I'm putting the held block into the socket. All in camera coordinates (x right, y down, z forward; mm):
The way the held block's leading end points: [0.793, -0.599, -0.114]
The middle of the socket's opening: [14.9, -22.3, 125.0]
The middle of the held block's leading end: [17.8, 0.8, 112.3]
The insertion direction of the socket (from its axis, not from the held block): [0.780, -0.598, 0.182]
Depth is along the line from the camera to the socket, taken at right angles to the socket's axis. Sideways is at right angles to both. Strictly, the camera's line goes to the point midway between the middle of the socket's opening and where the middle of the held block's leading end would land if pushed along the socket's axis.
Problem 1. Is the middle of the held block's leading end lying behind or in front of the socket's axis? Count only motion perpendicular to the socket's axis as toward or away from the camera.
in front

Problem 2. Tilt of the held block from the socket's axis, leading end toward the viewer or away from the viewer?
toward

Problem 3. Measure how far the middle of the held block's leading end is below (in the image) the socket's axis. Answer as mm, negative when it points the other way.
20.2
